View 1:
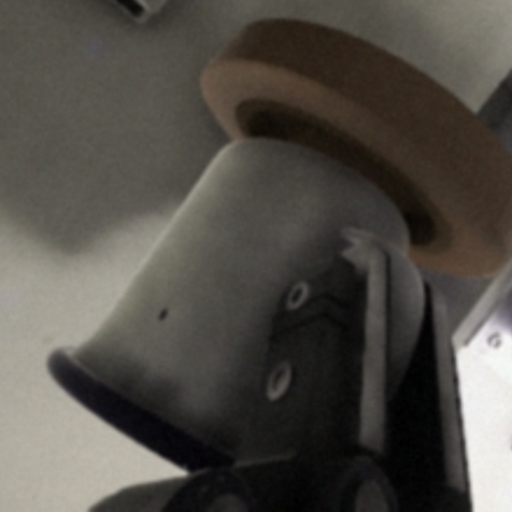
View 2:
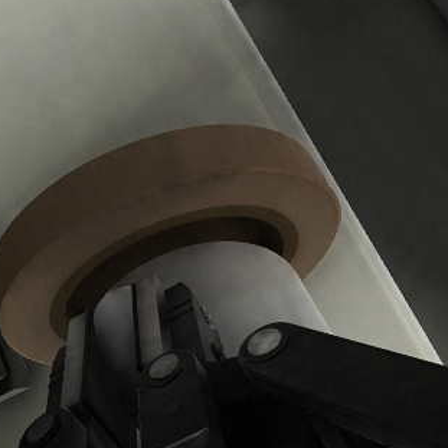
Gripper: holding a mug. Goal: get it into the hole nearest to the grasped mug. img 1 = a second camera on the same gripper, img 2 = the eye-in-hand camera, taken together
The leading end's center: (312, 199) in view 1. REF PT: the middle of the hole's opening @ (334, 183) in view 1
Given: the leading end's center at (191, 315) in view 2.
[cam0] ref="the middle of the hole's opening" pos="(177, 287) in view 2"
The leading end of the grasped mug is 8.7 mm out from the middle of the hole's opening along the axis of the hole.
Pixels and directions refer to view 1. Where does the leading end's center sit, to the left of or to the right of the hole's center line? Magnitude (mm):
3.7 mm left

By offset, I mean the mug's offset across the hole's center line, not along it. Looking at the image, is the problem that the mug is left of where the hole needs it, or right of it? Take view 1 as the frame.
It's left of it.

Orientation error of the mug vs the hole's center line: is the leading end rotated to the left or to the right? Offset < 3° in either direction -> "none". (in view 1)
left

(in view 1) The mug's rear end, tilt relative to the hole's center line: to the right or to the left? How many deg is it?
7° right

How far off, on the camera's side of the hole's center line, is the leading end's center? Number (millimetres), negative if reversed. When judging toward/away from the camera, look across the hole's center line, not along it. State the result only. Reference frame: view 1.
-7.1

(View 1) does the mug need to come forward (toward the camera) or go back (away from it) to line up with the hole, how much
forward, 7.1 mm

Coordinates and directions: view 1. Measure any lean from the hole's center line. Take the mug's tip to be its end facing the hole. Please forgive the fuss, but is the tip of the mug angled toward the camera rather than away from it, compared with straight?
No

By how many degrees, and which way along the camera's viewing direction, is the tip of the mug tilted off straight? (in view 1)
11° away from the camera
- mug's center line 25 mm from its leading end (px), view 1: (284, 256)
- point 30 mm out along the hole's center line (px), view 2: (207, 363)
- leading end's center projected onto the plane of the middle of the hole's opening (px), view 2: (183, 295)
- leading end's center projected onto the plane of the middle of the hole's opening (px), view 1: (324, 182)
